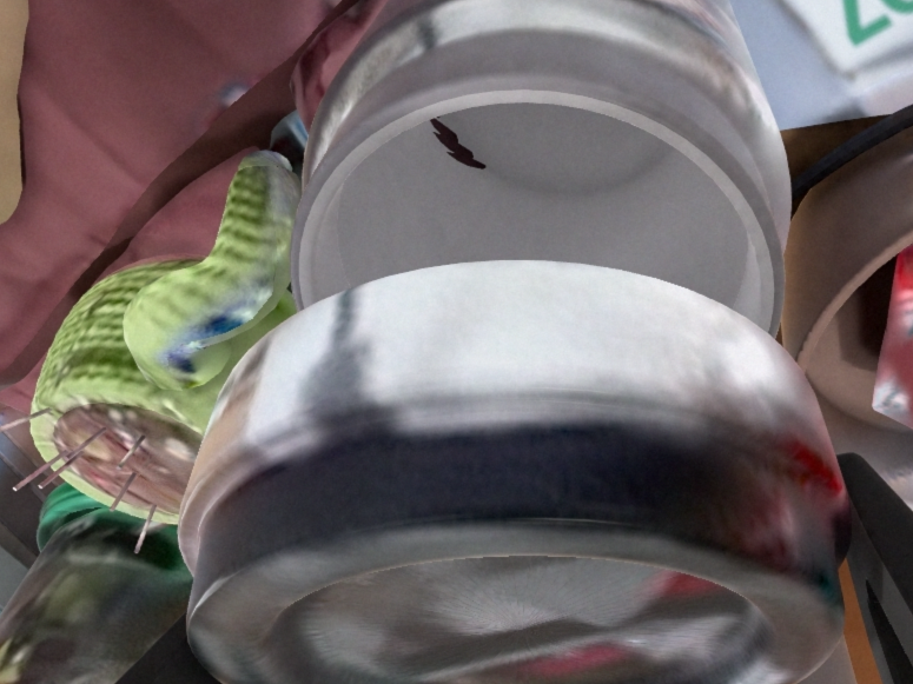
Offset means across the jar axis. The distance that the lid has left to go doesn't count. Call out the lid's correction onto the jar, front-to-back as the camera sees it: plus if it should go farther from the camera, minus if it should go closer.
-8.0 mm
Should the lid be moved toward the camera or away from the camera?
toward the camera
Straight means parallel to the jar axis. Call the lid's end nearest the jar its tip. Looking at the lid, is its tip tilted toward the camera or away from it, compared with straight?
toward
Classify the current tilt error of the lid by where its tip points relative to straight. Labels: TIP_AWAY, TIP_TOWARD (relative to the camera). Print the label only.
TIP_TOWARD
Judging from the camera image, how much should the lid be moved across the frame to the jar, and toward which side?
0.8 mm toward the left
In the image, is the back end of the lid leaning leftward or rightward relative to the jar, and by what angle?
Rightward, 5°
